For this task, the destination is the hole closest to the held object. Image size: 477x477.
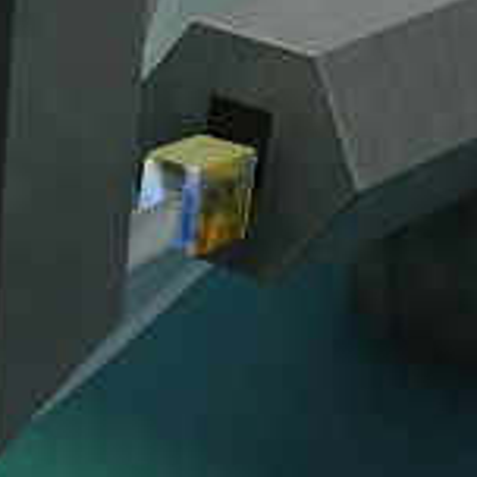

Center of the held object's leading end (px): [225, 185]
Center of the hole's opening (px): [233, 152]
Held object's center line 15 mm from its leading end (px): [149, 212]
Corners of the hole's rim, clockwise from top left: [211, 94], [273, 113], [256, 211], [194, 191]
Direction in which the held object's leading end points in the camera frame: [0.44, -0.17, 0.88]
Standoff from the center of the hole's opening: 2.1 mm
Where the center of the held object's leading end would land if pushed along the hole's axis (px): [235, 180]
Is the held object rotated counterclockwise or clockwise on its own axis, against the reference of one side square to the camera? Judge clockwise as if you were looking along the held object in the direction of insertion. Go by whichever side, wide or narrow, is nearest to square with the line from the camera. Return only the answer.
Clockwise
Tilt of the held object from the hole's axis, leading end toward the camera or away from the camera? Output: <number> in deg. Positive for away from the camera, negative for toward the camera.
1.4
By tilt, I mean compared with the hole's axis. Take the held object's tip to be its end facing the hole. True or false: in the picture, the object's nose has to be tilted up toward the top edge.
True
